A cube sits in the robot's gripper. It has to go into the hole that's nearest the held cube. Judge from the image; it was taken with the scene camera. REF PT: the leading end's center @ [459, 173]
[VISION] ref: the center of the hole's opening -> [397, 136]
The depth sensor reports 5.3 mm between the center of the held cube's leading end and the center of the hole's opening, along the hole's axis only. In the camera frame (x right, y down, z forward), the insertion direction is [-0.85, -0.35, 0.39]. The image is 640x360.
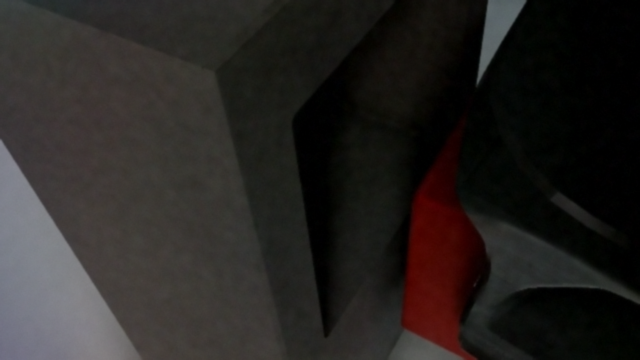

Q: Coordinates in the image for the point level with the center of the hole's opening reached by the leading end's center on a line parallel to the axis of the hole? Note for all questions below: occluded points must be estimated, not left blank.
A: [434, 164]
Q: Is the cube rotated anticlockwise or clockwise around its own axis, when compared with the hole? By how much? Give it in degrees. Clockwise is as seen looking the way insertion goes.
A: 4° anticlockwise
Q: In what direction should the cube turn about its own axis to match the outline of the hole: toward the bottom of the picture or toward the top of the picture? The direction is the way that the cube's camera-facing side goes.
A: Up
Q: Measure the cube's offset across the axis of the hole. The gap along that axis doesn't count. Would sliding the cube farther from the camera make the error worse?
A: Yes
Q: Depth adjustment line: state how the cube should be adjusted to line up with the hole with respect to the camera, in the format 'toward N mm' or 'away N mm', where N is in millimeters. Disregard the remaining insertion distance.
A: toward 28 mm
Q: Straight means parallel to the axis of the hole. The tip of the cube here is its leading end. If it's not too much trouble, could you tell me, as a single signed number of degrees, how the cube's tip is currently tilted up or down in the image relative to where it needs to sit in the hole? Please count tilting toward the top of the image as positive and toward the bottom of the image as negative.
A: +2°
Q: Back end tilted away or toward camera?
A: away
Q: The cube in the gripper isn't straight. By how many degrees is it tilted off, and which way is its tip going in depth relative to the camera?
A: 3°, tip toward the camera
